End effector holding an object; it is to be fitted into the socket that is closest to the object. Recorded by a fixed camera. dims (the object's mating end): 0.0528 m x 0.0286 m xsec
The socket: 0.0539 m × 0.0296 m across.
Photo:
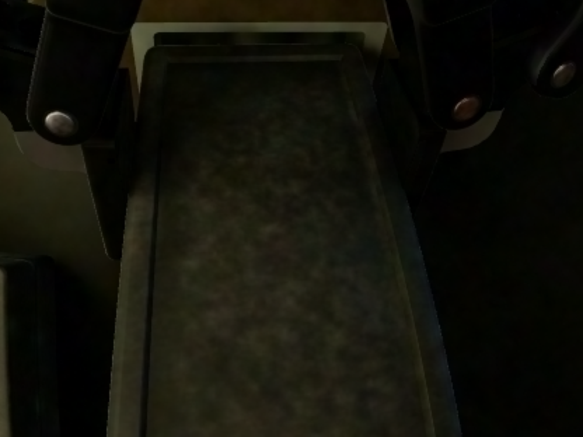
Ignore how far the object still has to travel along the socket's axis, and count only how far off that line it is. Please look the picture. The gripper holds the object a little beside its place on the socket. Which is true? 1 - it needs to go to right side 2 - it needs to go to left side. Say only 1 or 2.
1
